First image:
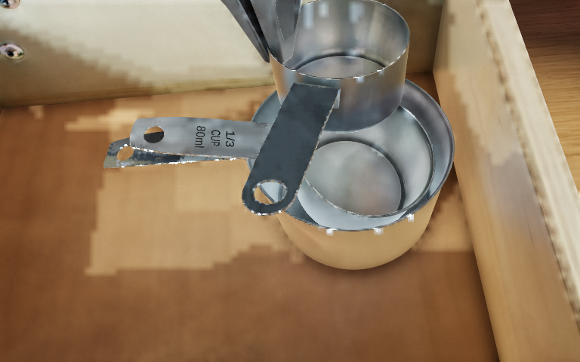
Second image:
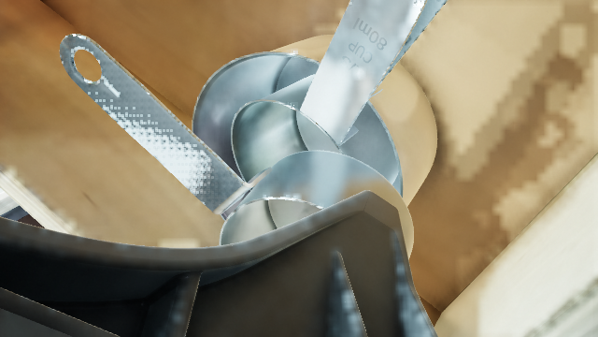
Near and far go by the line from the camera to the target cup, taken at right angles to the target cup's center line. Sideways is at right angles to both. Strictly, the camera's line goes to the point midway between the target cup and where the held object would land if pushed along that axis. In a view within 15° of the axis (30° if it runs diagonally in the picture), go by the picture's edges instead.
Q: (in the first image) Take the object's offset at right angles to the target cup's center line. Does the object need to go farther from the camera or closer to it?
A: Closer to the camera, by 21.5 mm.
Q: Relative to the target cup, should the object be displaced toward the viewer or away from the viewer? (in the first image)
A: Toward the viewer
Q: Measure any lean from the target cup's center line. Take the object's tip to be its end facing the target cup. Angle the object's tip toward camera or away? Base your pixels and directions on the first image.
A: away
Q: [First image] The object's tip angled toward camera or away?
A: toward
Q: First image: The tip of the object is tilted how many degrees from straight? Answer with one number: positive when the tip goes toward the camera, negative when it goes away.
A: +10.9°
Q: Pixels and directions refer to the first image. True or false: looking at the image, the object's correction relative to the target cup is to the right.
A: True
